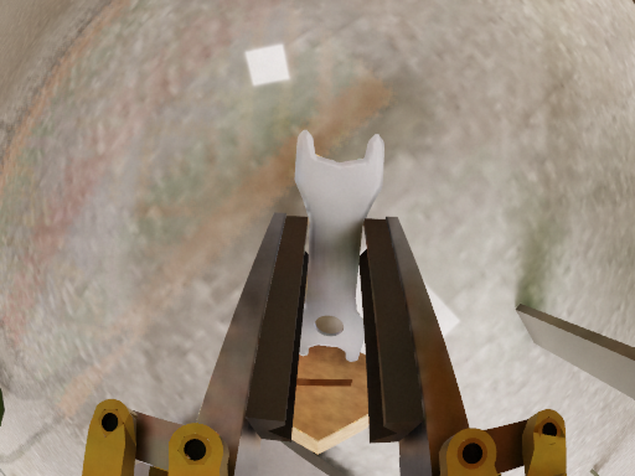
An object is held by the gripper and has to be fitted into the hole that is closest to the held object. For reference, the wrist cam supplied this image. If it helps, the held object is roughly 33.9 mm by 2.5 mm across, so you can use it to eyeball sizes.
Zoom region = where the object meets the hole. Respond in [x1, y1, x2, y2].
[130, 90, 490, 450]
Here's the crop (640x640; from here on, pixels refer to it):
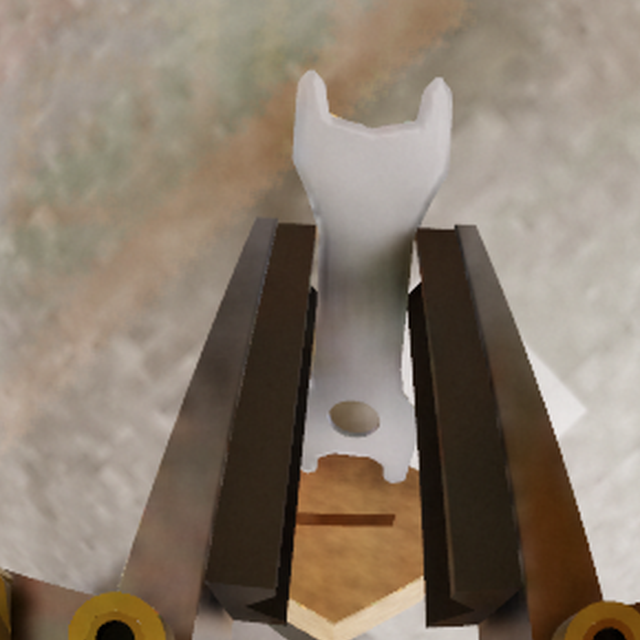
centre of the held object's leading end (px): [349, 476]
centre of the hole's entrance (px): [336, 519]
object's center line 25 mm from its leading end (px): [354, 415]
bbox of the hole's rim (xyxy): [273, 511, 397, 526]
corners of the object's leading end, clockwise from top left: [302, 466], [400, 478], [400, 485], [300, 473]
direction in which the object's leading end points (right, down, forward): [-0.03, 0.89, 0.46]
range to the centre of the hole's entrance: 15.3 cm
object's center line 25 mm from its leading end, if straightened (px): [352, 425]
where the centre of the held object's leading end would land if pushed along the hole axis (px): [349, 489]

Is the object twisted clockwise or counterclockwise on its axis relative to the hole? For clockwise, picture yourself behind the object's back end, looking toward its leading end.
clockwise

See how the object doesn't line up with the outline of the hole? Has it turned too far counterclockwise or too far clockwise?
clockwise

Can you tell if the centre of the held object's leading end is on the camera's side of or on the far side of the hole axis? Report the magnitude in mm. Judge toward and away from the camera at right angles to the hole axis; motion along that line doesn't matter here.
10.4 mm to the far side

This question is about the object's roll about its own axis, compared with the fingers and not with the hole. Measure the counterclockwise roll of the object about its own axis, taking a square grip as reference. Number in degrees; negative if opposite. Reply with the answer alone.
-6

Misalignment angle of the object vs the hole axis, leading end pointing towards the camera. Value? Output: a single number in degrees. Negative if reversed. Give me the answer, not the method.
8

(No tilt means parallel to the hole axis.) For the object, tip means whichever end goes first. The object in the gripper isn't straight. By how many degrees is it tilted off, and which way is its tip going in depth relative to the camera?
8°, tip toward the camera

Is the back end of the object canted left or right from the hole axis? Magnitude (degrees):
1 deg right
